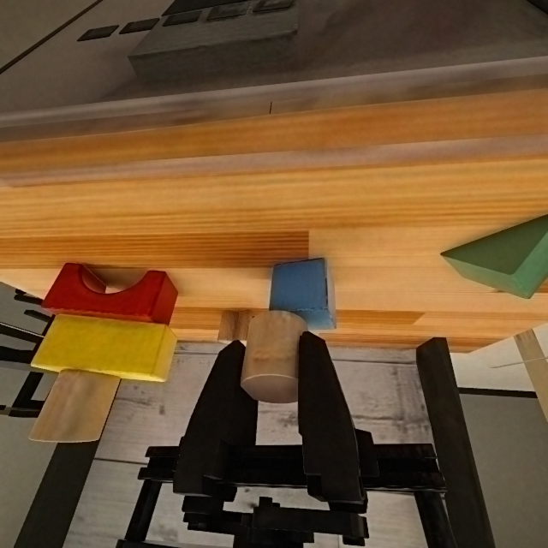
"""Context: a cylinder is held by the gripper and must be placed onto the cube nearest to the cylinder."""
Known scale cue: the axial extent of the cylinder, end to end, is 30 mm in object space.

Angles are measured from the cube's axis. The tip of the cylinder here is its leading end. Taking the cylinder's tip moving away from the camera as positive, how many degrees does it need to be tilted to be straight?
-17°
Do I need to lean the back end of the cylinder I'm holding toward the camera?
No.
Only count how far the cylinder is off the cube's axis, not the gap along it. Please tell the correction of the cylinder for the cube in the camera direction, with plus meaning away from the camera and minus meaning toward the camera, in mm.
+3.3 mm
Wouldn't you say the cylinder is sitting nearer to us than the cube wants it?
Yes
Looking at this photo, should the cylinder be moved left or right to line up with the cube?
It should be moved right.
